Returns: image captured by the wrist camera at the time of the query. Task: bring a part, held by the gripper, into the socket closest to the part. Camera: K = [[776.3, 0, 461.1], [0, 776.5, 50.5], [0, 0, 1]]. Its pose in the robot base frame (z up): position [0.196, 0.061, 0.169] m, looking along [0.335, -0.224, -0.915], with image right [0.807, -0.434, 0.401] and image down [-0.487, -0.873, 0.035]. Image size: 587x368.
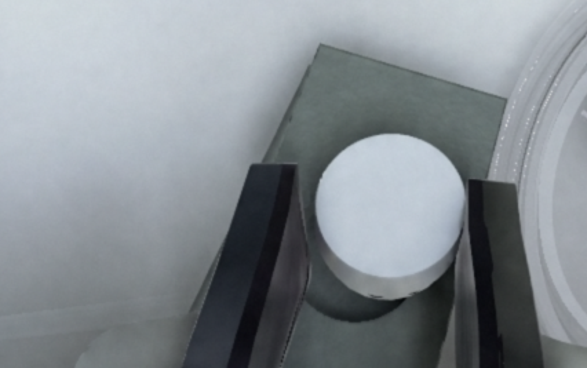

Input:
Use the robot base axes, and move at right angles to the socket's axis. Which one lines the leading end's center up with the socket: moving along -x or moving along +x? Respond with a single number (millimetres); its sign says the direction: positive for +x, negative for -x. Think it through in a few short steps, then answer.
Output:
Move right ≈ -4.8 mm, along [0.81, -0.50, 0.30]
Move down in the image ≈ 0.1 mm, along [-0.58, -0.70, 0.42]
x: -4.8 × 0.81 + 0.1 × -0.58 = -3.9 mm
=> -3.9
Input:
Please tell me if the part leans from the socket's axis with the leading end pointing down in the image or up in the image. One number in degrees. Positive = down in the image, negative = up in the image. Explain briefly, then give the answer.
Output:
Leading end at [389, 231]
10 mm back along its center line: [391, 209]
If it were straight, that would be at [391, 217]
The difference has a component of 7.2 px up in the image
At about 6.97 px/mm, that's 7.2 / 6.97 = 1.0 mm
Its tail end leans asin(1.0 / 10) = 6° that way, so its leading end points down in the image
=> 6
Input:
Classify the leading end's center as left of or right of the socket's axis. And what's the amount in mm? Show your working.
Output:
Leading end at [389, 231], socket at [357, 250]
Gap along the axis ≈ 15.5 mm
Pushed straight in, it lands at [385, 250]
Its miss has a component of 28.1 px right
Scale that way ≈ 5.86 px/mm
Offset = 28.1 / 5.86 = 4.8 mm
=> Right, 4.8 mm
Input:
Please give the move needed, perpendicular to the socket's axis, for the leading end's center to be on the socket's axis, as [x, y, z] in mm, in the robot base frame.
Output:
[-4.0, 2.3, -1.4]
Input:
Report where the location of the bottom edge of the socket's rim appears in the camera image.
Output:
[353, 322]
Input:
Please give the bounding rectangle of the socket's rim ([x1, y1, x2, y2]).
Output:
[288, 184, 425, 322]
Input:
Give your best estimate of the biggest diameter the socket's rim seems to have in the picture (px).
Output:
140 px
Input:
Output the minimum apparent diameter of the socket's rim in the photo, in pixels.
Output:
134 px
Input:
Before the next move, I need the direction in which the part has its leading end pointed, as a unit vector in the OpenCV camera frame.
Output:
[-0.11, 0.51, 0.85]
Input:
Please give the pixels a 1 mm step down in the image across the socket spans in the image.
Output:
5.9
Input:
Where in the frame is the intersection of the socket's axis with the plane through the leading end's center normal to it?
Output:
[357, 231]
